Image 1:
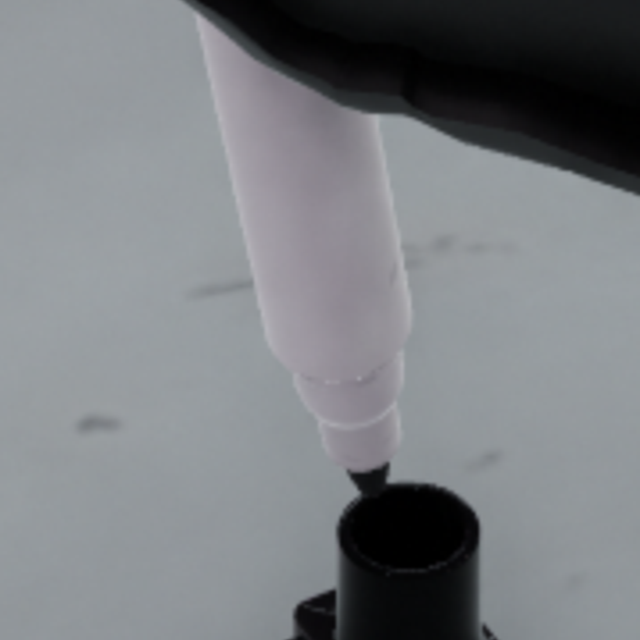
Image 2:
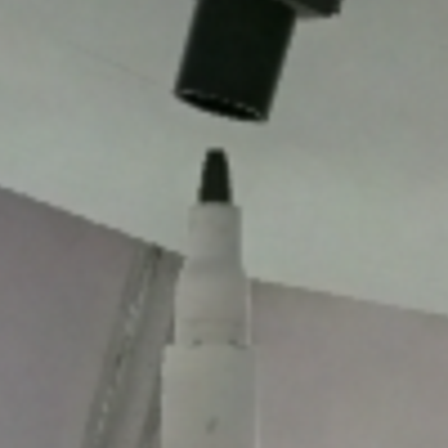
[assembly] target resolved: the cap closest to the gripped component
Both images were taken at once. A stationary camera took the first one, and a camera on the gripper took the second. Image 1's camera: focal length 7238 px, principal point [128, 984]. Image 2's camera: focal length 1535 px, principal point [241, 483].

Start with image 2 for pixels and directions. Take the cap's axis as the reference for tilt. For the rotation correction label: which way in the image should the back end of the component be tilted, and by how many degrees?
Left, 14°

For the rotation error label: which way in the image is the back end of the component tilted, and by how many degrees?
Right, 14°

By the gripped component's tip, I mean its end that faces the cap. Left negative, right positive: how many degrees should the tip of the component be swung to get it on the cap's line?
14°

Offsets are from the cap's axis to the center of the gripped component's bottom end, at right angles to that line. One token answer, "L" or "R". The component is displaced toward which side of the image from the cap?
R

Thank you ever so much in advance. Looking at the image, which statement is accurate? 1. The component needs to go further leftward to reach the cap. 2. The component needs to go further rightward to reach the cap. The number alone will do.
1

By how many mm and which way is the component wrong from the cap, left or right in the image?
1 mm right

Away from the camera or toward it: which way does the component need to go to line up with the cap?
toward
